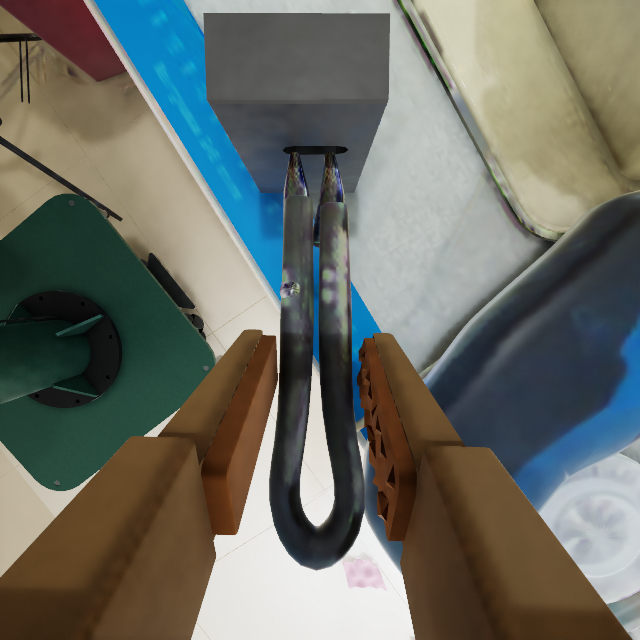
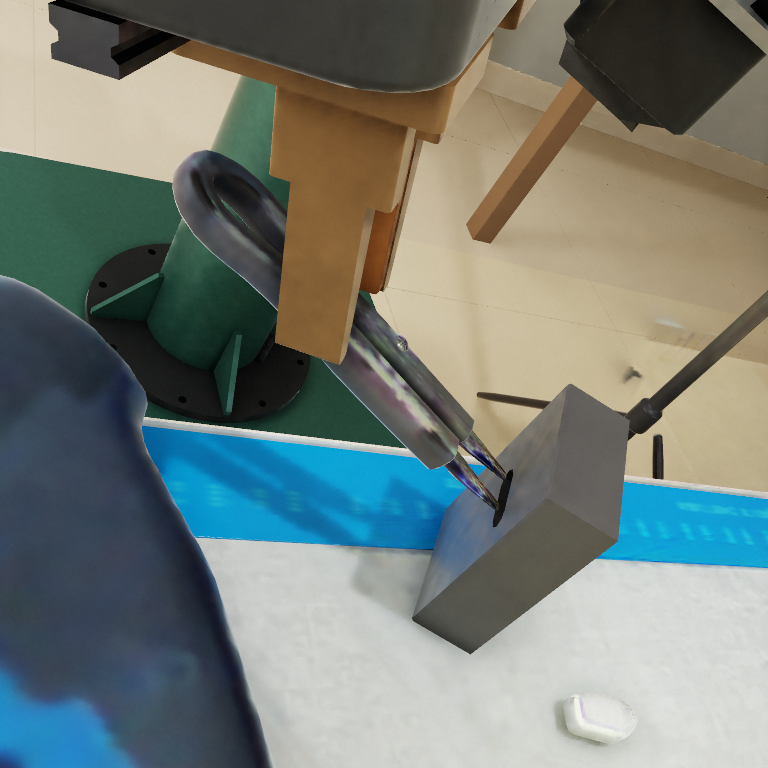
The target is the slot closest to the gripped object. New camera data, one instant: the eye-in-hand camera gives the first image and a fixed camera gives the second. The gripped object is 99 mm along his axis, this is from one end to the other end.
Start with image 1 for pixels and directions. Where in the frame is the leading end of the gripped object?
(312, 152)
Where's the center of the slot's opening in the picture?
(315, 150)
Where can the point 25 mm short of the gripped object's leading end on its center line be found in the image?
(312, 233)
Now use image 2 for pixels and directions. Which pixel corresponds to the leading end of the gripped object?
(501, 492)
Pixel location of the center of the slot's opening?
(502, 497)
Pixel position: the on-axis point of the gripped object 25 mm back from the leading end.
(432, 418)
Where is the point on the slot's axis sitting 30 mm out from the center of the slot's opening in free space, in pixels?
(391, 429)
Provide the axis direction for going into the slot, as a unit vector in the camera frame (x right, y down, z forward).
[0.85, 0.52, 0.10]
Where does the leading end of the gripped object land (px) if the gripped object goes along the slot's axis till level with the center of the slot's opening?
(504, 494)
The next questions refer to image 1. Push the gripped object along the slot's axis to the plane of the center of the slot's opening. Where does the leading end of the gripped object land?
(312, 149)
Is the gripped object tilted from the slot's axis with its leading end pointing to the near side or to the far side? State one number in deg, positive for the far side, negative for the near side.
19
